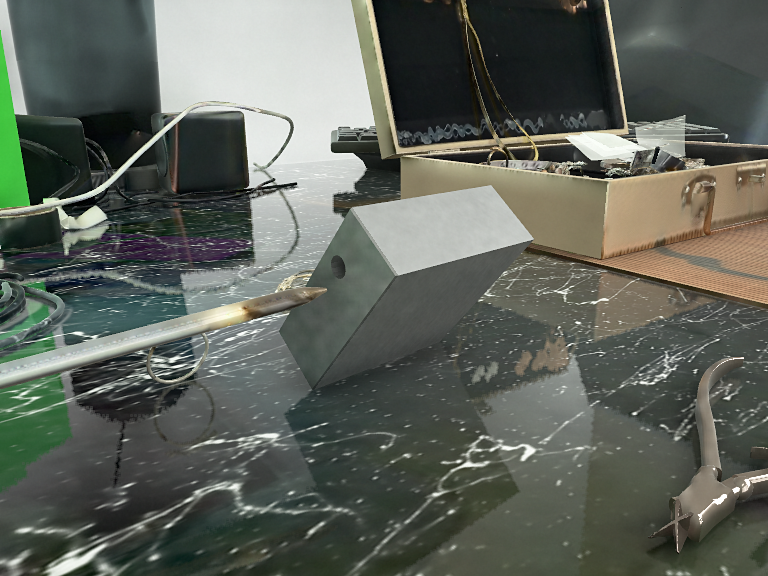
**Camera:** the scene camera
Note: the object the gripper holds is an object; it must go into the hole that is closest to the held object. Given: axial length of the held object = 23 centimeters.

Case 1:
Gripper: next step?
Tilt the object's back end 11.8° toward the camera, pivoting on its leading end. Move the object 5.0 mm up in the image. Then slide it straight in.
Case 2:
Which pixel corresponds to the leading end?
[326, 289]
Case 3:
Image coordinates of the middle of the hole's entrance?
[338, 267]
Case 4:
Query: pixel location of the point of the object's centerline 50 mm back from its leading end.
[126, 340]
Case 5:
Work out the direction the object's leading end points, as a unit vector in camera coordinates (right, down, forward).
[0.85, -0.23, 0.47]
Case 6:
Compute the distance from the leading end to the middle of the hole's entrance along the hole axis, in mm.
5.3 mm
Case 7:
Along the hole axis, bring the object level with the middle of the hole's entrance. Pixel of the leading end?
[342, 285]
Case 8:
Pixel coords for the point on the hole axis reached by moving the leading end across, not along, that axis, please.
[322, 270]
